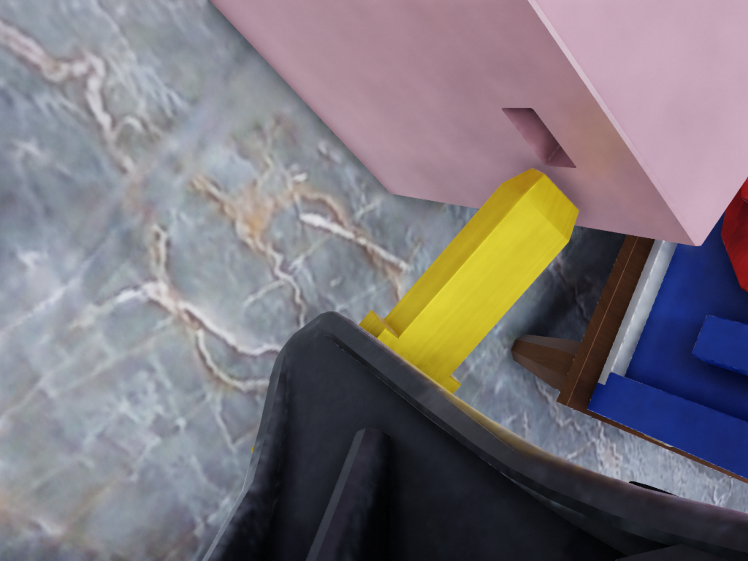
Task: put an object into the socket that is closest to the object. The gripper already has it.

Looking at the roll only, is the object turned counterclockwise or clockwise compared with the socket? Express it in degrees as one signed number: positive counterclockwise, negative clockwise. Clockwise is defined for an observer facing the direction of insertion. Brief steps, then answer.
Across its leading end, its midline runs from (536, 168) to (575, 208)
Matched to the socket, that would run from (536, 168) to (575, 208)
So it's rolled about 0°
Answer: 0
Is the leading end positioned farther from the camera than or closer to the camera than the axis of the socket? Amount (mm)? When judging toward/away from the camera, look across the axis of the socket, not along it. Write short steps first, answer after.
Leading end at (556, 188), socket at (539, 138)
Gap along the axis ≈ 4.1 mm
Pushed straight in, it lands at (570, 169)
Its miss has a component of 7.7 px farther from the camera
Scale that way ≈ 2.76 px/mm
Offset = 7.7 / 2.76 = 2.8 mm
Answer: 2.8 mm farther
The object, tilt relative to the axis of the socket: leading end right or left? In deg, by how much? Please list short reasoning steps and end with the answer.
Leading end at (556, 188)
30 mm back along its center line: (434, 328)
If it were straight, that would be at (448, 336)
The difference has a component of 15.0 px left
At about 6.32 px/mm, that's 15.0 / 6.32 = 2.4 mm
Its tail end leans asin(2.4 / 30) = 5° that way, so its leading end points right
Answer: 5° right
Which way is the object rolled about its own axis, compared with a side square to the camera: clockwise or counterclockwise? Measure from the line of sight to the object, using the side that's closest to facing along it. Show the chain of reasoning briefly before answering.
Across its leading end, its midline runs from (536, 168) to (575, 208)
Square to the camera, that would run from (530, 167) to (582, 210)
So it's rolled about 36° clockwise
Answer: Clockwise
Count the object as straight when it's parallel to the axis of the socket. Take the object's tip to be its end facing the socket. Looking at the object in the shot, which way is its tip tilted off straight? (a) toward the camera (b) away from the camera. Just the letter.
a
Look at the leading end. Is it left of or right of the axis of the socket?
Right
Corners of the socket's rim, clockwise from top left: (500, 108), (532, 107), (577, 168), (544, 165)
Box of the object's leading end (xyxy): [529, 164, 583, 213]
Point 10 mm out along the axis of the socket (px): (503, 185)
